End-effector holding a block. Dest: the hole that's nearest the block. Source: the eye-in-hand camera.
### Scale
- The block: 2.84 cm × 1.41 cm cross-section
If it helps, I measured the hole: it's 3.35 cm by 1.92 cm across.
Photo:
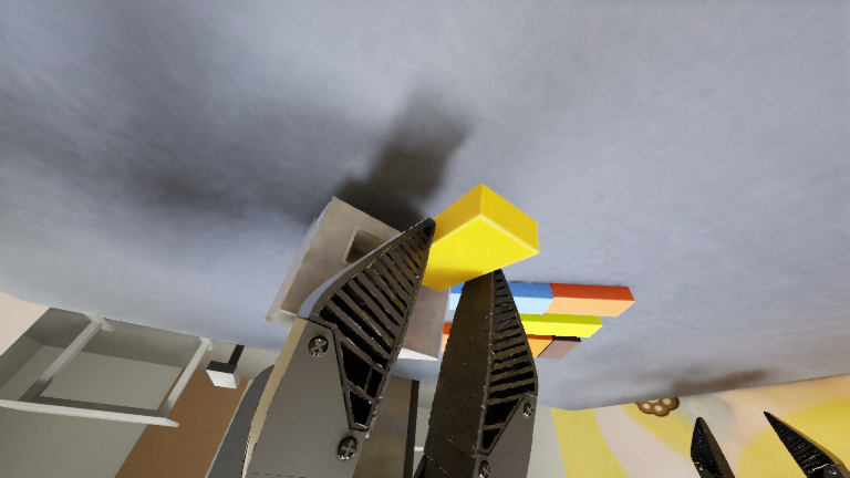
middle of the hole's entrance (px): (381, 257)
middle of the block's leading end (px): (417, 269)
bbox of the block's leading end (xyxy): [389, 245, 442, 292]
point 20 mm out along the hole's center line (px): (401, 246)
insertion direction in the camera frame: [-0.57, 0.31, 0.76]
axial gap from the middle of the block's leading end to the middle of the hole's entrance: 12.5 mm
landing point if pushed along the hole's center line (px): (404, 274)
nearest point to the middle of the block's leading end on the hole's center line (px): (393, 251)

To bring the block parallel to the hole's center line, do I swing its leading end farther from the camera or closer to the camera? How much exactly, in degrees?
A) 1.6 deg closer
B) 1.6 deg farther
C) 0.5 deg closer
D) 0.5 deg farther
B

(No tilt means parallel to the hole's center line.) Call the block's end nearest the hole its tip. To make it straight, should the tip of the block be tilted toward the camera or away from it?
The tip should be tilted 1.6° away from the camera.

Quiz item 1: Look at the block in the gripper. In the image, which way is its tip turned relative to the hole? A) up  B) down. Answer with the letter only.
B

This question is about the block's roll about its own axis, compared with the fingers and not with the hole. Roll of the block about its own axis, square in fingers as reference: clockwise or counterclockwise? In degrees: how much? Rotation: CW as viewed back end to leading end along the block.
counterclockwise, 1.4 deg

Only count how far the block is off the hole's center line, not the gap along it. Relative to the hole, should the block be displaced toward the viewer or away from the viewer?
Toward the viewer
